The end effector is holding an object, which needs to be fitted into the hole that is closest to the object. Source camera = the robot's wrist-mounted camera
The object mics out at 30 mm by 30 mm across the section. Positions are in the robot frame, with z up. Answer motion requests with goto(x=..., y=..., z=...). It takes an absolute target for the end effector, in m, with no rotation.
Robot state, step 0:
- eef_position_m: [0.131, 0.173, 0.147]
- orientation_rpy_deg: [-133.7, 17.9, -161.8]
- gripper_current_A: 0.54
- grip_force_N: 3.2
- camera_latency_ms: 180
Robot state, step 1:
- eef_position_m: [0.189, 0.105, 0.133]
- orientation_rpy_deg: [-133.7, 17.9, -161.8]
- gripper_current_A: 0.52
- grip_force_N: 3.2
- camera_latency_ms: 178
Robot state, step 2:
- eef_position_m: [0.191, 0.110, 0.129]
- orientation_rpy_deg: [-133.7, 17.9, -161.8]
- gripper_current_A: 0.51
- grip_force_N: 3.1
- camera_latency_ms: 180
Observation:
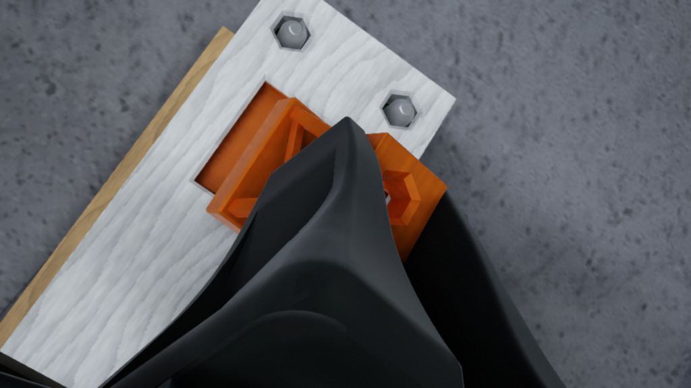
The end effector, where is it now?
[0.191, 0.110, 0.129]
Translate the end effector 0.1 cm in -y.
goto(x=0.191, y=0.109, z=0.129)
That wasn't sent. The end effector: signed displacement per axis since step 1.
[0.002, 0.005, -0.004]
